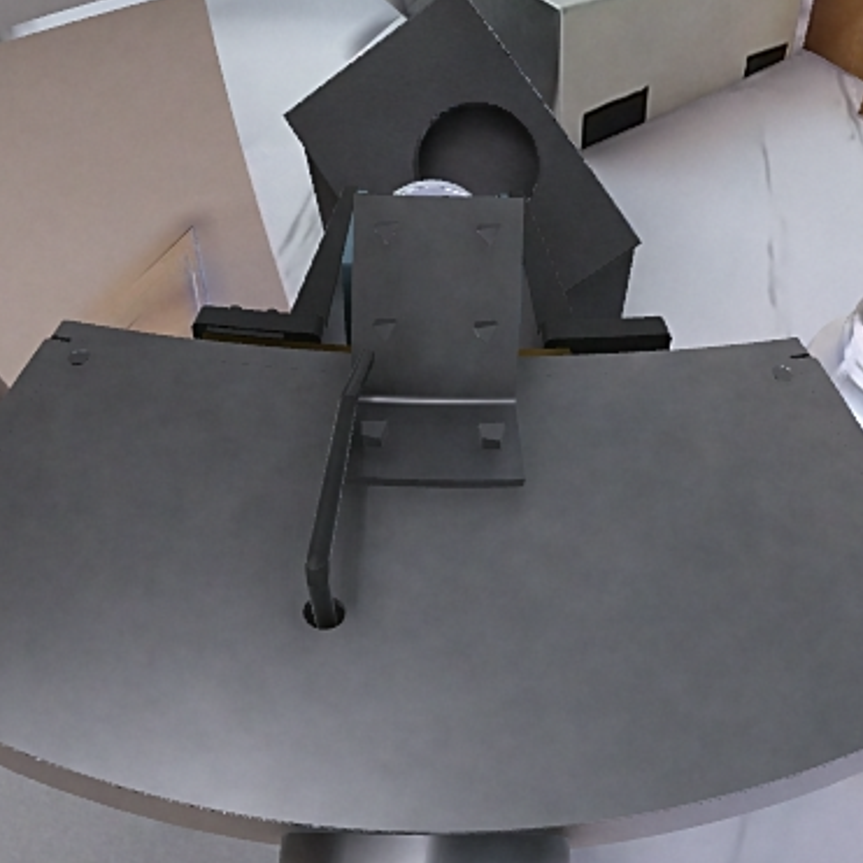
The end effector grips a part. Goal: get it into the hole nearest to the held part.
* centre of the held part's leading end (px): (431, 240)
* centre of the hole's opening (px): (475, 165)
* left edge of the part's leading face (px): (370, 239)
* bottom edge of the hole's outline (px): (474, 228)
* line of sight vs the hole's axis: 9 degrees
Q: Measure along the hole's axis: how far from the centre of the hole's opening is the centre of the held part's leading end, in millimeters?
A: Hard to tell when looking along the axis: about 0 to 16 mm. A side view would settle it.
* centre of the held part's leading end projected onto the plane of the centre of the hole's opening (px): (435, 235)
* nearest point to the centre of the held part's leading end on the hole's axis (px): (472, 168)
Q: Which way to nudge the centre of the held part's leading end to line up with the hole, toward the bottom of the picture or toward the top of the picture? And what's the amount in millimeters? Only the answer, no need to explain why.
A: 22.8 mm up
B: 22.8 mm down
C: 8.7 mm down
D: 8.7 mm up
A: A
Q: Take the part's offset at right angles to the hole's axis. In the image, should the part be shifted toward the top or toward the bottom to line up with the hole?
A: Toward the top
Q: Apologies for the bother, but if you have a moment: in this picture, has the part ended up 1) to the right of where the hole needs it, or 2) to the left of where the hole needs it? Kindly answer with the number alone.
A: 2
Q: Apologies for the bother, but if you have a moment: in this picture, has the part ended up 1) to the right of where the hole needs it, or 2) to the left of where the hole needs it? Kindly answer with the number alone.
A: 2
